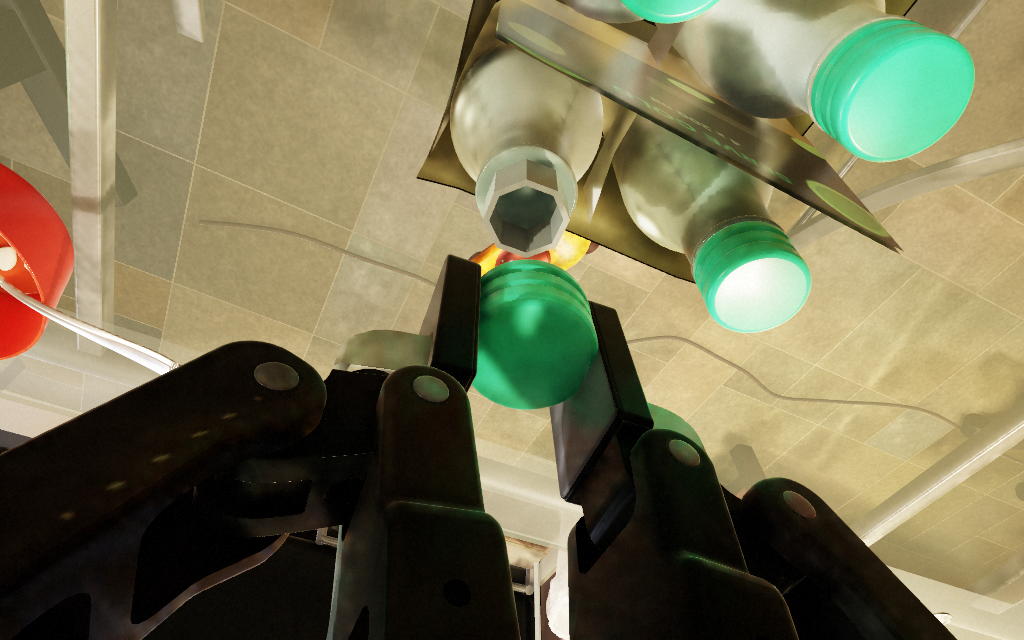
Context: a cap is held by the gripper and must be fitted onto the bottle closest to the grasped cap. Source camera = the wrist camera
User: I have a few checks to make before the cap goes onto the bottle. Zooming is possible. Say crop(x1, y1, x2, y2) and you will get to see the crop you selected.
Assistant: crop(320, 140, 660, 480)
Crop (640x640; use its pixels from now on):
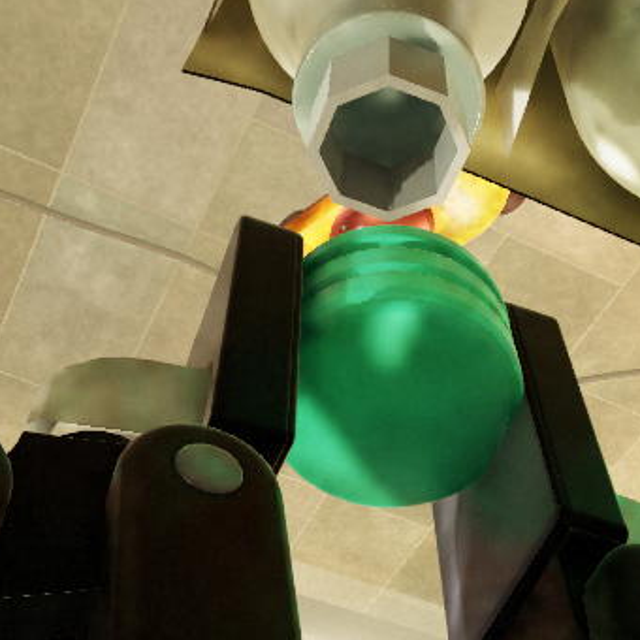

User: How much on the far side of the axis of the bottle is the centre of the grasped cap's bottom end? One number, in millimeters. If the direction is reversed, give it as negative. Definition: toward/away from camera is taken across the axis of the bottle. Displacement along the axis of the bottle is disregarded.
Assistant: 7.0

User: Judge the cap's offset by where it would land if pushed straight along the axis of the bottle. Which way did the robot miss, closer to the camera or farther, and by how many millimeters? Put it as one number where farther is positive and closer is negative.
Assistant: +7.0 mm

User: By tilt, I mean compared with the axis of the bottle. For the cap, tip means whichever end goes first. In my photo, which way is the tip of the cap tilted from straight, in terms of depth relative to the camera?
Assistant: Away from the camera

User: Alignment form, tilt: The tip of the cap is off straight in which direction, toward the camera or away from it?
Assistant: The tip is off straight by 7° away from the camera.

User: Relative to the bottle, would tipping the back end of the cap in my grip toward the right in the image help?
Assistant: No

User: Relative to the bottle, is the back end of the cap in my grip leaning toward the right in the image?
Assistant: Yes

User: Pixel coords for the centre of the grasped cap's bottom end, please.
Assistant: (387,330)

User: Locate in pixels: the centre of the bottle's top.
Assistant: (387,150)

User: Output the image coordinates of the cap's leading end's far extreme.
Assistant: (388,427)

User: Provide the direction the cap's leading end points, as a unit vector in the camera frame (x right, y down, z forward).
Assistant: [-0.02, -0.51, 0.86]

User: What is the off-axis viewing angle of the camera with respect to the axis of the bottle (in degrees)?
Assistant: 28 degrees

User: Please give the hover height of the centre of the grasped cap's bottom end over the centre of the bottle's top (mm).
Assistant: 27.8 mm

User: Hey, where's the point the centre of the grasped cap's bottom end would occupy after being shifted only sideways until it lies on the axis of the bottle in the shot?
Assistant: (387,276)

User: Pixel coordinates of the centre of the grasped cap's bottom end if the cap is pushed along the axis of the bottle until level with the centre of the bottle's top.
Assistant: (387,200)
